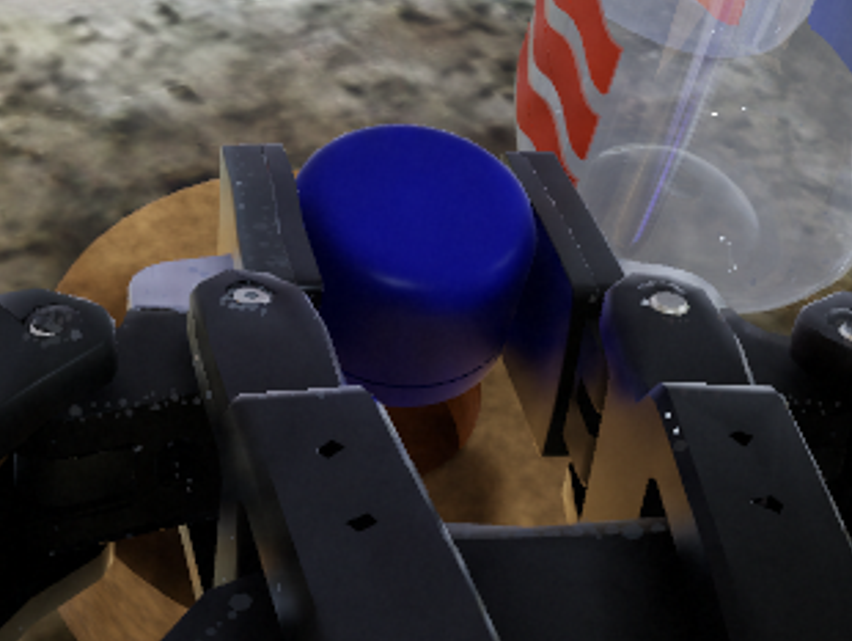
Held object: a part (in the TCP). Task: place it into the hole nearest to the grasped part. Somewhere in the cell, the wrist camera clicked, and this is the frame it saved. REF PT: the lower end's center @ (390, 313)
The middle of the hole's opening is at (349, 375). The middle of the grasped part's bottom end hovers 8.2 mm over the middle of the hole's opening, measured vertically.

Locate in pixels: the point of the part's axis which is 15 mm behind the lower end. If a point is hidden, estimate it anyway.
(410, 230)

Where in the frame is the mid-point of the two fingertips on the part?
(382, 222)

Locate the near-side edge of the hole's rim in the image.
(319, 480)

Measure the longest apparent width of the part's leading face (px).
234

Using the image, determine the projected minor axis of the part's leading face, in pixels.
176

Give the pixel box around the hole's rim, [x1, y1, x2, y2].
[214, 278, 481, 485]

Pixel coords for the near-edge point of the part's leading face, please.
(366, 404)

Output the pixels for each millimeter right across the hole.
7.9

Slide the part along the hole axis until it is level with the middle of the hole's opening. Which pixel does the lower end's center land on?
(378, 356)

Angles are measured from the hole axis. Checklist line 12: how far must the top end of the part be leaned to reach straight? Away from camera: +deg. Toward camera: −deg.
2.8°

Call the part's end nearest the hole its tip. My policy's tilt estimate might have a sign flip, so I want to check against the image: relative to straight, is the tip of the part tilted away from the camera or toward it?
The tip is tilted away from the camera.

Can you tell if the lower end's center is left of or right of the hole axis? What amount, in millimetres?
2.8 mm right

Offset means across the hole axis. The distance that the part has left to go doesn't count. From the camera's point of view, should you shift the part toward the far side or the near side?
The near side

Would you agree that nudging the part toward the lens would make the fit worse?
No

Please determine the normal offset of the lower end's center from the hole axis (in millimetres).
5.2
